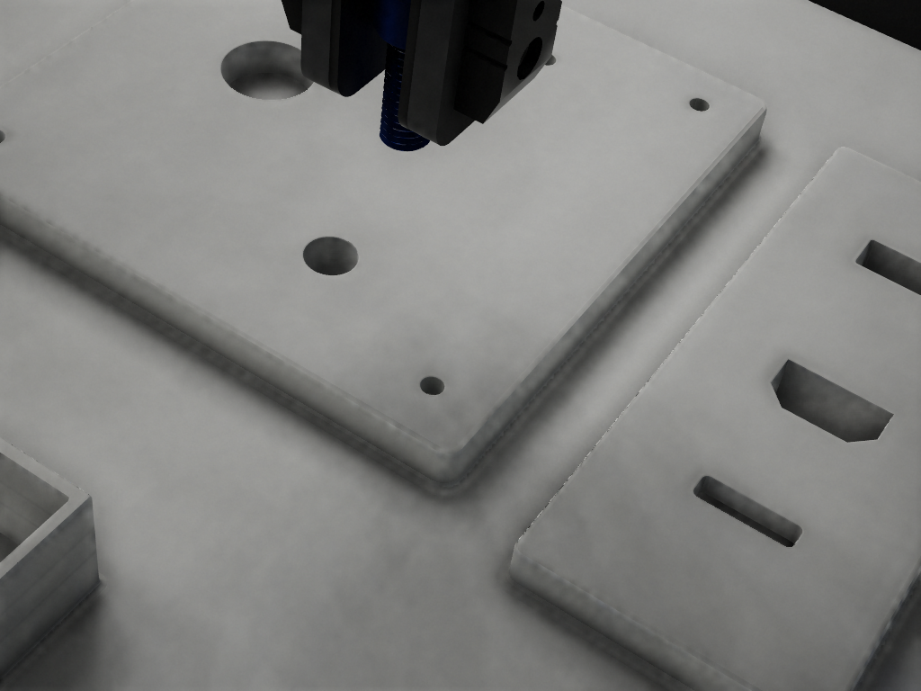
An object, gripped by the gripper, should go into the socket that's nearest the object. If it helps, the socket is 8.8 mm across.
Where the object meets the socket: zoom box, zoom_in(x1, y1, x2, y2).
zoom_in(300, 40, 580, 320)
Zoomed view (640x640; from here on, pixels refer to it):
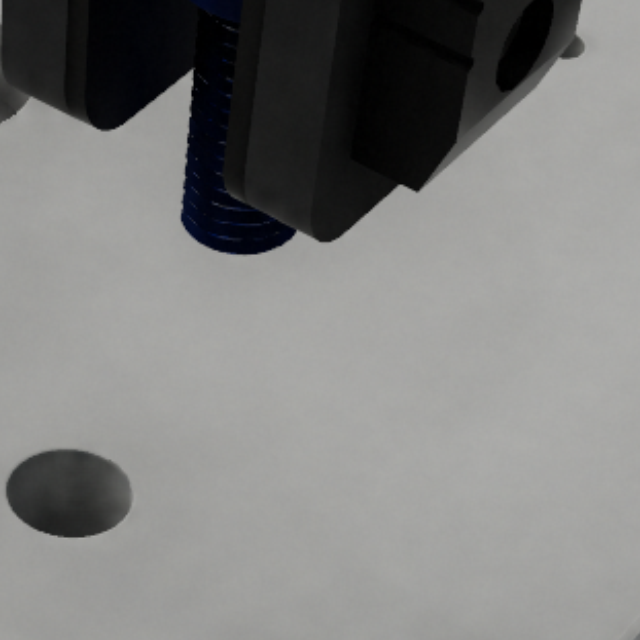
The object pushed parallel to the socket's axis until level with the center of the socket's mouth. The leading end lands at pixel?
[210, 494]
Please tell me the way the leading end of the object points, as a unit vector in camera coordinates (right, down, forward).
[-0.10, 0.69, 0.72]
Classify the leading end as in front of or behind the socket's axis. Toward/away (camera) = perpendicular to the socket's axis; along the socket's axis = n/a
behind
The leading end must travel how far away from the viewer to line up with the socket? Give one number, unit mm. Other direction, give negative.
-1
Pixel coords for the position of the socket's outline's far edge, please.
[74, 449]
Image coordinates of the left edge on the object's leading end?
[180, 213]
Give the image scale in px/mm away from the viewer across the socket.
9.7
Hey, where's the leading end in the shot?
[241, 219]
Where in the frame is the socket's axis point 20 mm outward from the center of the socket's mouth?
[85, 281]
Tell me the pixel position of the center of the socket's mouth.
[69, 492]
